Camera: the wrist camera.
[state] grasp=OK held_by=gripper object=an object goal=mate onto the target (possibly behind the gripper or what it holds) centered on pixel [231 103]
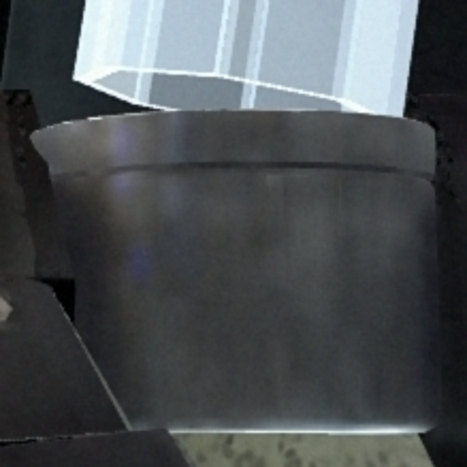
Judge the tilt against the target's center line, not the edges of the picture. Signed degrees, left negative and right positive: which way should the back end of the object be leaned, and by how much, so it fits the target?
-10°
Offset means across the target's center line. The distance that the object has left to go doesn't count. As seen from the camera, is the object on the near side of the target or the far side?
near
